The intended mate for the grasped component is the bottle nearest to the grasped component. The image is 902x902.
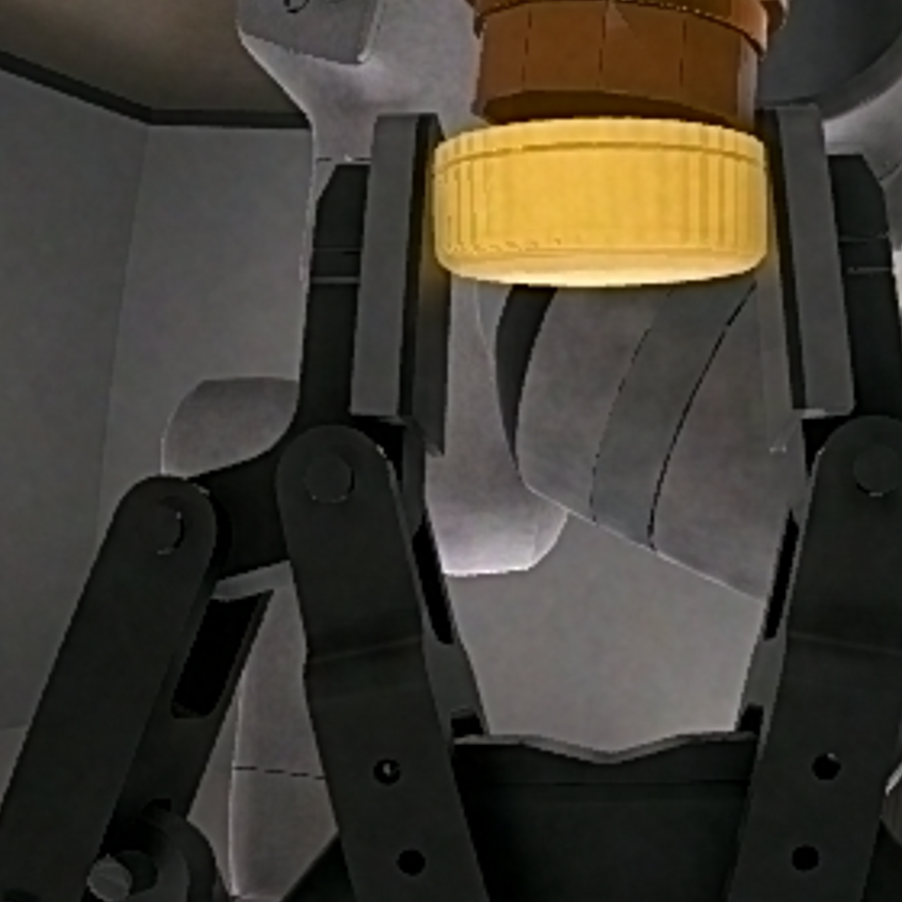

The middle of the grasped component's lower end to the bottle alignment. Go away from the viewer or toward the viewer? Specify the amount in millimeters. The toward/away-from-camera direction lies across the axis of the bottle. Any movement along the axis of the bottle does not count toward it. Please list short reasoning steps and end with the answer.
Leading end at (599, 155), bottle at (609, 124)
Gap along the axis ≈ 4.0 mm
Pushed straight on, it lands at (603, 123)
Its miss has a component of 0.2 px toward the viewer
Scale that way ≈ 1.77 px/mm
Offset = 0.2 / 1.77 = 0.1 mm
=> 0.1 mm away

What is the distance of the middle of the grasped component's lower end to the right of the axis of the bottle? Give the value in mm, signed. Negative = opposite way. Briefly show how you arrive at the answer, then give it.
Leading end at (599, 155), bottle at (609, 124)
Gap along the axis ≈ 4.0 mm
Pushed straight on, it lands at (603, 123)
Its miss has a component of 6.9 px to the left
Scale that way ≈ 8.32 px/mm
Offset = 6.9 / 8.32 = 0.8 mm
=> -0.8

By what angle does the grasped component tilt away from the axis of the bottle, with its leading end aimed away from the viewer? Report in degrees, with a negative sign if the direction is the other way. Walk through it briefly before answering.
If it were straight, the grasped component would be seen about 79° from end-on
It's seen about 78° from end-on
Its tail end leans 79 - 78 = 1° toward the viewer, so its leading end points away from the viewer
=> +1
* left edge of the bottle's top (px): (469, 109)
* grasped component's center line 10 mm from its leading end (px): (600, 238)
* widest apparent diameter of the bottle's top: 281 px
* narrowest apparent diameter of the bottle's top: 60 px
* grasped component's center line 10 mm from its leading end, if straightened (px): (591, 238)
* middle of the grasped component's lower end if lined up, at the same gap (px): (606, 156)
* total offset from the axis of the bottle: 0.8 mm
